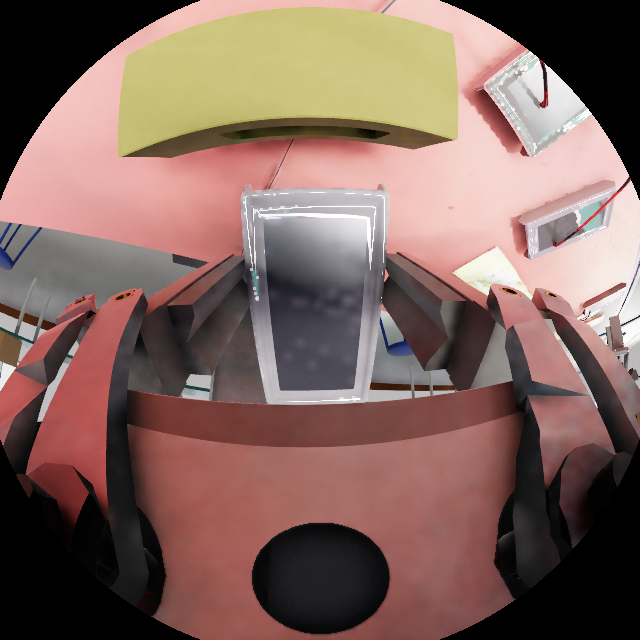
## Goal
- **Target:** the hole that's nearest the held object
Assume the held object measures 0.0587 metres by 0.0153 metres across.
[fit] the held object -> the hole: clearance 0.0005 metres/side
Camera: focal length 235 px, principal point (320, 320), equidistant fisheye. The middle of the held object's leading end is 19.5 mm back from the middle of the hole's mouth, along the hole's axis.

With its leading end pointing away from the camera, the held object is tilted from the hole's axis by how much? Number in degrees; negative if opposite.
6

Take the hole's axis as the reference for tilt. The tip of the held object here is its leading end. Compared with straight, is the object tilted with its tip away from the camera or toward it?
It's tilted with its tip away from the camera.

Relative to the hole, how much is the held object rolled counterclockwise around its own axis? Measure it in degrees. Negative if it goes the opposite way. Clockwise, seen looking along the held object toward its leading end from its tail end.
-1

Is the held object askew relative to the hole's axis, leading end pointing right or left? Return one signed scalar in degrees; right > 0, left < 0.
-1

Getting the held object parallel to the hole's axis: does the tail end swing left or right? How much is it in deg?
Left, 1 deg

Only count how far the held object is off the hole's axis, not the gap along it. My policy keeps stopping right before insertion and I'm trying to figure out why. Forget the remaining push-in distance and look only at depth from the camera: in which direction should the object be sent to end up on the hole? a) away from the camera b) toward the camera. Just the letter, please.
b

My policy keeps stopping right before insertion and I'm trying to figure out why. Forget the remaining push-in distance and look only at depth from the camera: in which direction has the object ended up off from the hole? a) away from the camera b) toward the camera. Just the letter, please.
a

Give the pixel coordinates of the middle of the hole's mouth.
(304, 130)

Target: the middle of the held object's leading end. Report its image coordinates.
(315, 180)

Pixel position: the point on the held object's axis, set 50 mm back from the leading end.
(315, 294)

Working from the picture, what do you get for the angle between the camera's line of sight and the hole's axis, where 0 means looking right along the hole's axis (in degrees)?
77 deg

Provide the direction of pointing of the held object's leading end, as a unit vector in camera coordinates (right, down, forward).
[0.00, -0.89, -0.45]

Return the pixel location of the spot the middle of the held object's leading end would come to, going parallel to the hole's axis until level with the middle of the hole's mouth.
(316, 135)

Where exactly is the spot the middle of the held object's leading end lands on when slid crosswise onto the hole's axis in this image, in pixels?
(303, 179)
